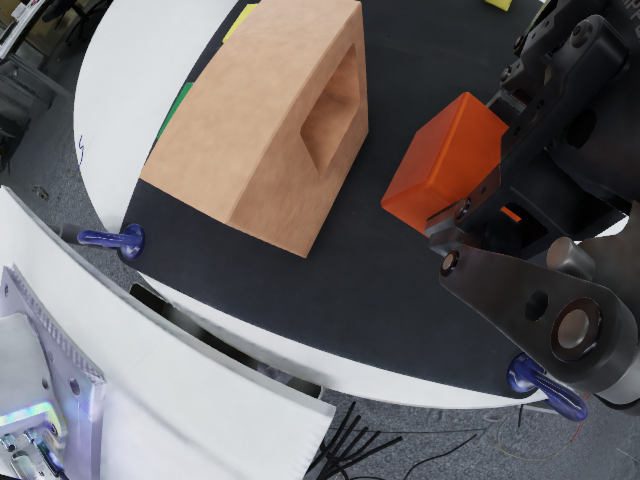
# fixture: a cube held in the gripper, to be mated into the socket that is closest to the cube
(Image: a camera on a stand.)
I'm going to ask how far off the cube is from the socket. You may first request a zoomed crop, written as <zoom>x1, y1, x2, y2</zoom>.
<zoom>220, 0, 510, 290</zoom>
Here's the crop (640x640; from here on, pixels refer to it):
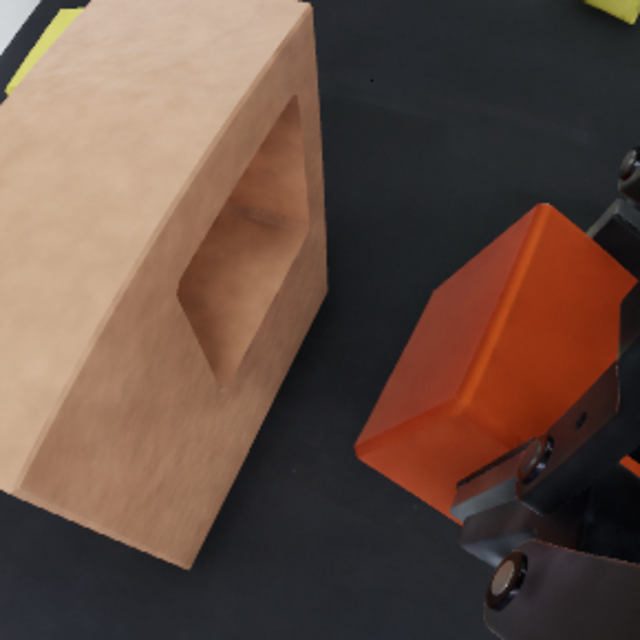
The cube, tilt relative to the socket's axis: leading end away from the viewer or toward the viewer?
Toward
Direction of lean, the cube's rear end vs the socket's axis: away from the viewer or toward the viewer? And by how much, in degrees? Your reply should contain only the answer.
Away, 14.8°
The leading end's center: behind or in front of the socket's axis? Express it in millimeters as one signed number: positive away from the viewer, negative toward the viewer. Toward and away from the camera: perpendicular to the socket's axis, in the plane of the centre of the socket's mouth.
+1
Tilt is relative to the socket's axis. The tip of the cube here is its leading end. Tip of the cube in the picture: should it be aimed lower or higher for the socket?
lower
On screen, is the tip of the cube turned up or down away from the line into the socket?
up
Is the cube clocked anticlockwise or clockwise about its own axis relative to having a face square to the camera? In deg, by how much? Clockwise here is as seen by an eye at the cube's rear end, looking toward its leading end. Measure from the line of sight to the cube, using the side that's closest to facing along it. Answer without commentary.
Clockwise, 32.2°
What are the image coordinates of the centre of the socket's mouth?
(257, 252)
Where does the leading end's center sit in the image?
(442, 331)
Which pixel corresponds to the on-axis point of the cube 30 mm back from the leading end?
(552, 414)
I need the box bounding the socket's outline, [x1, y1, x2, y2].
[173, 88, 309, 395]
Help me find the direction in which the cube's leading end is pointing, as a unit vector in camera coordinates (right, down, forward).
[-0.86, -0.50, -0.11]
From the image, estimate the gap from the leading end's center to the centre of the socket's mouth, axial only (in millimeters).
41 mm
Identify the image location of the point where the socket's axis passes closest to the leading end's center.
(445, 323)
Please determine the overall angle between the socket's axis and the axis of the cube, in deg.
18.9°
